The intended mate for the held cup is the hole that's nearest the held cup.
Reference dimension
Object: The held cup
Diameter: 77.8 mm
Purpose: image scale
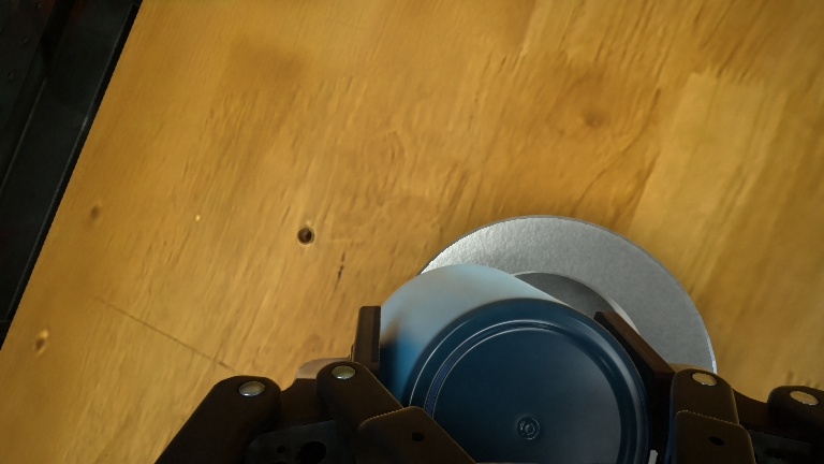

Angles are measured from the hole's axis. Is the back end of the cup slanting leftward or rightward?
It slants rightward.

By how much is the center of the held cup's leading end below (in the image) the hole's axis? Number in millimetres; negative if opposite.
-3.3

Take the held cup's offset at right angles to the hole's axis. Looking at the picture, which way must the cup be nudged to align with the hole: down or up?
Down

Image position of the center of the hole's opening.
[539, 375]

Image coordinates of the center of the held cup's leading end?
[466, 370]

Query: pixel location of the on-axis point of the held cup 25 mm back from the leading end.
[478, 382]

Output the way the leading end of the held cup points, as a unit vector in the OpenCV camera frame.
[-0.06, 0.11, 0.99]

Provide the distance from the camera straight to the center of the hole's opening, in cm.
21.7 cm

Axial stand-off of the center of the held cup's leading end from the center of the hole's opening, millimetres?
Can't tell exactly when looking along the axis: about 4 to 27 mm. A side view would settle it.

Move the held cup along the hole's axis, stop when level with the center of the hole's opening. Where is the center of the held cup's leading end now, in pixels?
[471, 364]

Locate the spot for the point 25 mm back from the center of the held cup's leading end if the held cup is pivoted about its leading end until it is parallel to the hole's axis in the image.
[455, 382]

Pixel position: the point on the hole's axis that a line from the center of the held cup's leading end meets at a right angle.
[539, 382]

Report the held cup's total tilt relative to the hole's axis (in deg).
16.8
